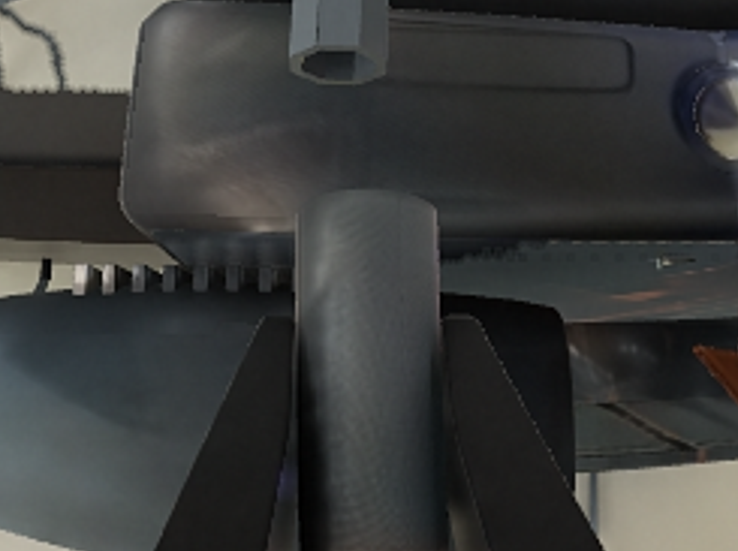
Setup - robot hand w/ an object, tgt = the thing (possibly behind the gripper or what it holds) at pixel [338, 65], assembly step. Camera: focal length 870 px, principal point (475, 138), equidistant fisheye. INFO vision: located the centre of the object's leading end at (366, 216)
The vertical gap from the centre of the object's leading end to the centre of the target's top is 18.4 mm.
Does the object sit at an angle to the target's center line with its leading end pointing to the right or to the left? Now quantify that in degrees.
Left, 0.9°
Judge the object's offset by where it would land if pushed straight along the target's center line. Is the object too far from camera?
Yes
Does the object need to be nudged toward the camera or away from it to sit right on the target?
Toward it
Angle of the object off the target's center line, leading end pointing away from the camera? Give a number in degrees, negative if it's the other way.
7.5
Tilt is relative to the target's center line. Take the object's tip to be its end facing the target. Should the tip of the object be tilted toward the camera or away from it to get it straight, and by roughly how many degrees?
Toward the camera, 7.5°
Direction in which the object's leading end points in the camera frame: [-0.06, -0.90, 0.44]
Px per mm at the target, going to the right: 8.0
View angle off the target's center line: 66.3°
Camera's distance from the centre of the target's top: 10.9 cm
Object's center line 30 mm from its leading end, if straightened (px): (366, 465)
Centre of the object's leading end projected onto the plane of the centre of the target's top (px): (369, 77)
